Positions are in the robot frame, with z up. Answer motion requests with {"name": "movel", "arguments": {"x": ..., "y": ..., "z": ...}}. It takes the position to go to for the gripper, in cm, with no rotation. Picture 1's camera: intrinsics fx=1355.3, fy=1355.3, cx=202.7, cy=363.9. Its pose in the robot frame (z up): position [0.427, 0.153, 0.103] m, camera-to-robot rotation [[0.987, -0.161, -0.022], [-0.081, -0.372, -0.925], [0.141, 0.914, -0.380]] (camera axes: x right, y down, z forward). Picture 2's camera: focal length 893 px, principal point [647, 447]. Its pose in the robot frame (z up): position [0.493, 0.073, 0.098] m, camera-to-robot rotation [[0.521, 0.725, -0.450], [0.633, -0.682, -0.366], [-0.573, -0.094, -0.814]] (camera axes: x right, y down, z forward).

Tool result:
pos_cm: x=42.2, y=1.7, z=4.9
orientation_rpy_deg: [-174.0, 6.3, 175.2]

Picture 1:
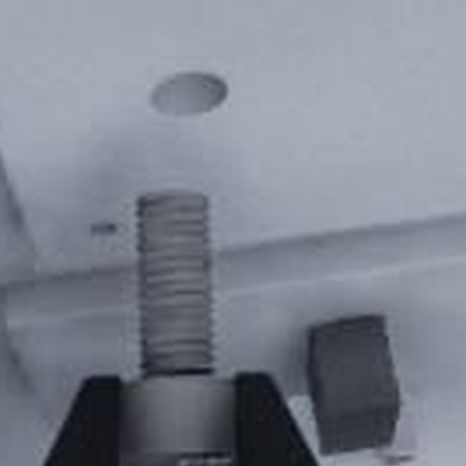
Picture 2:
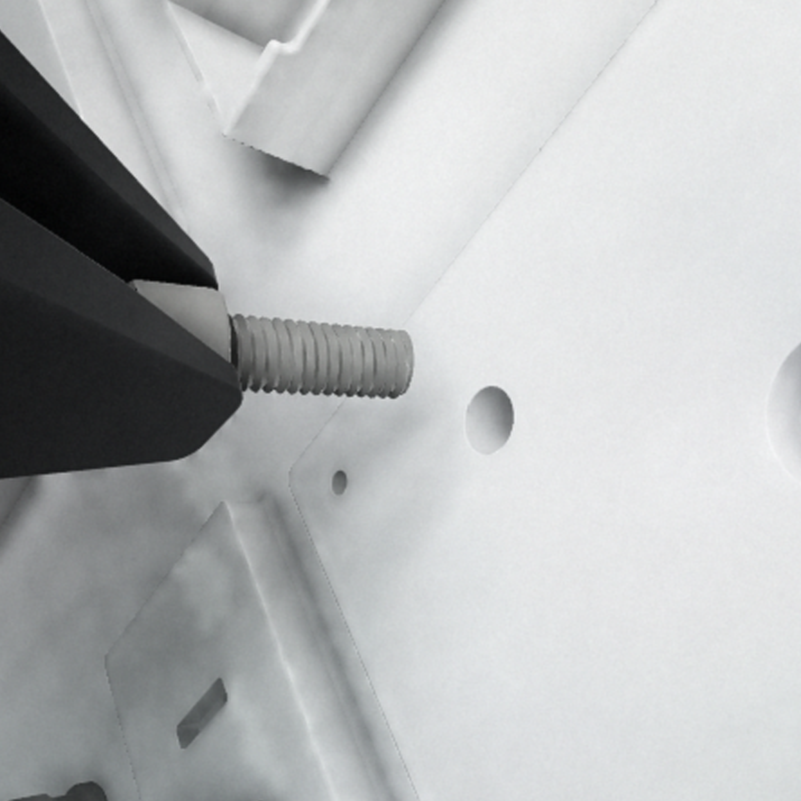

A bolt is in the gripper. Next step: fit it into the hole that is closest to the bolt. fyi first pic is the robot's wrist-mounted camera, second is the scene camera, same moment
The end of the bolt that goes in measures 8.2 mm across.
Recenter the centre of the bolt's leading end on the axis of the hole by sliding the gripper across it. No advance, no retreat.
{"name": "movel", "arguments": {"x": 42.6, "y": 1.4, "z": 4.9}}
